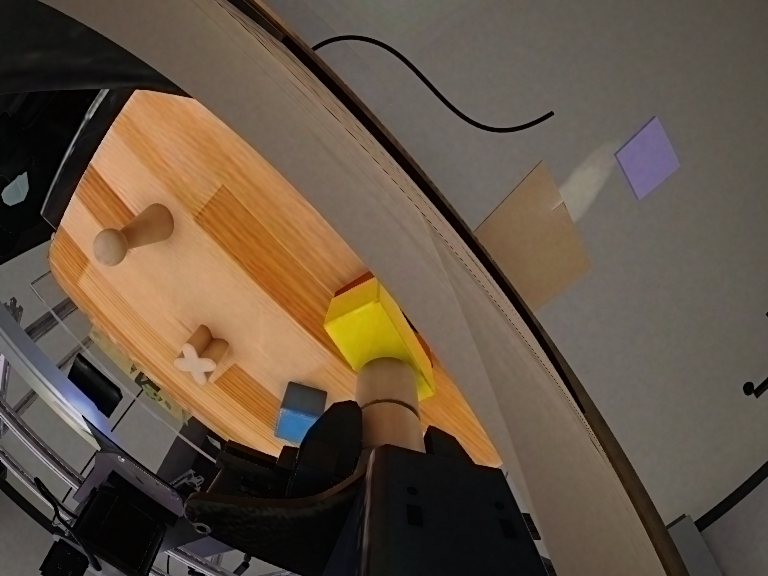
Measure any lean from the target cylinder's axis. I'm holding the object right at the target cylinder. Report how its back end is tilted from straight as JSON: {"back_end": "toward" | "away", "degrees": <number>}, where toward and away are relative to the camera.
{"back_end": "toward", "degrees": 15}

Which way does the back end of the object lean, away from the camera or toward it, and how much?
Toward the camera, 15 degrees.
